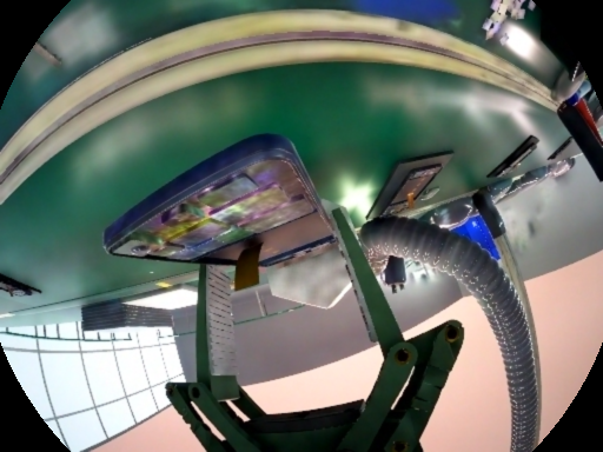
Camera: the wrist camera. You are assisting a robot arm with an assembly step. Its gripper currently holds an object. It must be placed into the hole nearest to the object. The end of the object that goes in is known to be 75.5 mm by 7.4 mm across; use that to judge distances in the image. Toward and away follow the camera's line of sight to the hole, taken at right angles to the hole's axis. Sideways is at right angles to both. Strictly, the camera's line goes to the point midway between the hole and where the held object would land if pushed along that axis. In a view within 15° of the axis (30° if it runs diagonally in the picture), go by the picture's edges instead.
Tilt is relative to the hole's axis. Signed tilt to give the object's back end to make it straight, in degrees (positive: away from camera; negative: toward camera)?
+8°

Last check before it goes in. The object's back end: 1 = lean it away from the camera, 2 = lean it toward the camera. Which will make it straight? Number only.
1

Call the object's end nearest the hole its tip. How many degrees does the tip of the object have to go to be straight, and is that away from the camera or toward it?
8°, toward the camera

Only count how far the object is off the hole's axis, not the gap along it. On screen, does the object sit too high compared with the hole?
No

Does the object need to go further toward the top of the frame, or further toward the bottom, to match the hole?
Further toward the top

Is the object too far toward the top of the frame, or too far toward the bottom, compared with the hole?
Too far toward the bottom

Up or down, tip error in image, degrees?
Up 2°
